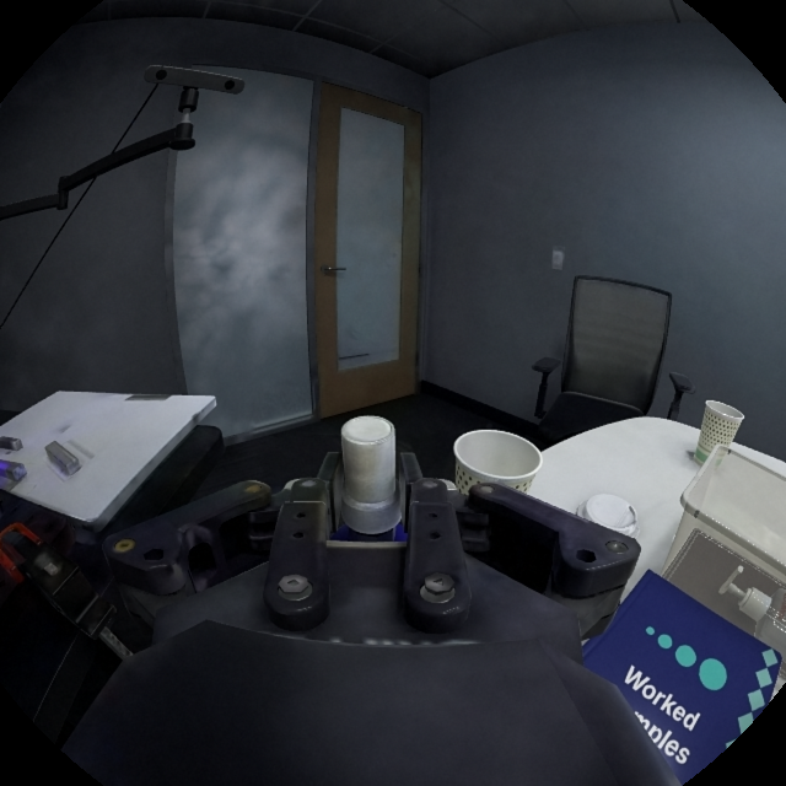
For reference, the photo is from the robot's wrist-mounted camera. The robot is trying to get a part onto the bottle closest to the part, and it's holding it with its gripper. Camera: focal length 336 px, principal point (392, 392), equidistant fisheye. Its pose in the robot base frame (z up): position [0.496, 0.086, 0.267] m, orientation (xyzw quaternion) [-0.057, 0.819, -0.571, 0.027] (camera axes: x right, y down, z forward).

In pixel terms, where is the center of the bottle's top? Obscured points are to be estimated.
(372, 520)
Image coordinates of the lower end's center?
(372, 511)
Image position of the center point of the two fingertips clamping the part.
(371, 472)
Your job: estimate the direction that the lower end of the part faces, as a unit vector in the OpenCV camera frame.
[0.00, 0.90, 0.43]
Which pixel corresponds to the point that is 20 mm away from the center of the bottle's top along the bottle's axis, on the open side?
(371, 488)
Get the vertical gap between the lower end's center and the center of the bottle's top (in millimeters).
5.6
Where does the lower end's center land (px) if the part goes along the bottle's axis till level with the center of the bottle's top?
(372, 520)
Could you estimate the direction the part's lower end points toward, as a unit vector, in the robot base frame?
[-0.01, -0.09, -1.00]
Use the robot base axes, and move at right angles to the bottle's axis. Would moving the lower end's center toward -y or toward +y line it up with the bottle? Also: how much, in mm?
0.3 mm +y
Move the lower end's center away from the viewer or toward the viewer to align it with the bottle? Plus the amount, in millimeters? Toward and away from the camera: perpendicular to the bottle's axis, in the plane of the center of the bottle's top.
0.3 mm toward
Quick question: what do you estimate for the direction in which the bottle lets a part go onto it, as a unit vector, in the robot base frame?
[0.00, 0.00, -1.00]
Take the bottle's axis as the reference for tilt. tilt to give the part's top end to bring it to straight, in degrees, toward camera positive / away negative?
-5°
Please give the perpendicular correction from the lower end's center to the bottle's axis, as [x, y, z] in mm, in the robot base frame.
[-0.1, 0.3, 0.0]
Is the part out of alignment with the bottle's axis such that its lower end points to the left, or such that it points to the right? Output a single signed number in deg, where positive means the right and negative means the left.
1
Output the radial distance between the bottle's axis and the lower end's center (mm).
0.3
